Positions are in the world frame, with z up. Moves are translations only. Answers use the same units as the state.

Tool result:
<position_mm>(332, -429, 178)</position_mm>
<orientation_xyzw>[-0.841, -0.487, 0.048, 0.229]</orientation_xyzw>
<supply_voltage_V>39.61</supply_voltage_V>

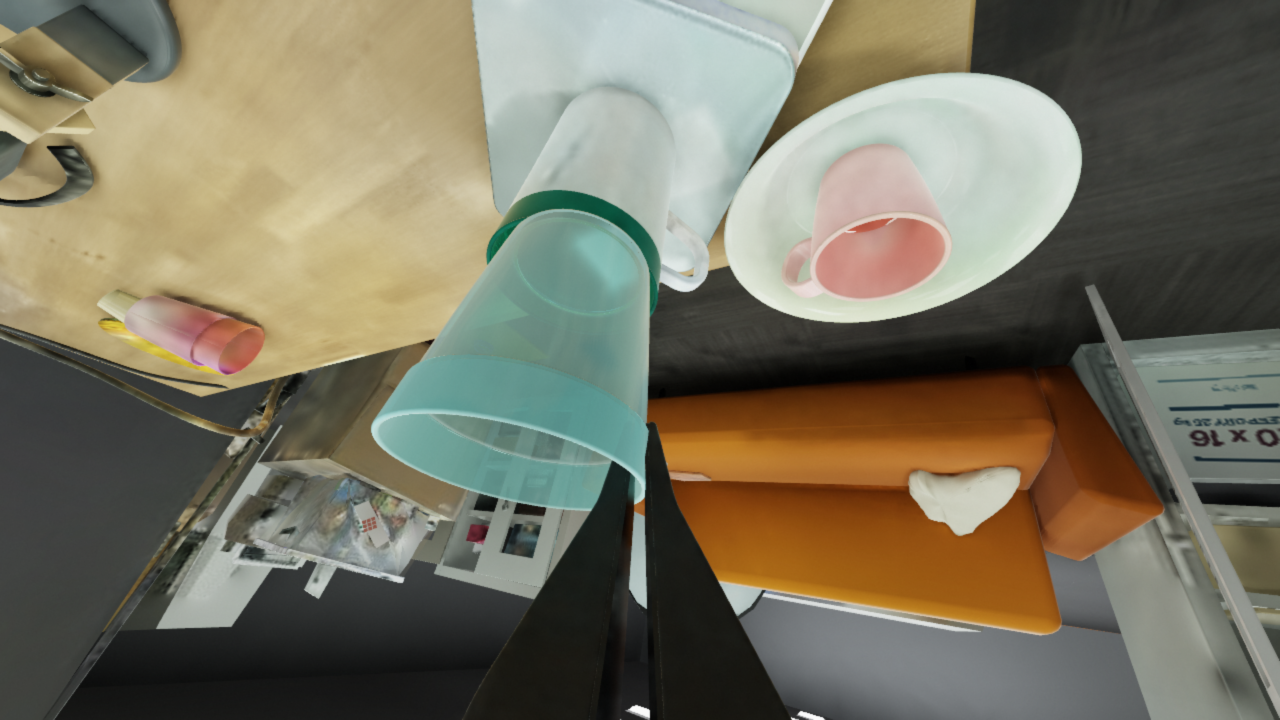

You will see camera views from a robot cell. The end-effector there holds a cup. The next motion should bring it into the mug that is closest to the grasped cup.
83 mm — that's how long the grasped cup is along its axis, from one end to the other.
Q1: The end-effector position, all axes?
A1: (332, -429, 178)
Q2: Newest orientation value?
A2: [-0.841, -0.487, 0.048, 0.229]
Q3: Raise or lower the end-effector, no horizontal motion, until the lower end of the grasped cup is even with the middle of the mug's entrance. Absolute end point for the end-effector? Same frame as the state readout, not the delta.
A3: (332, -429, 175)
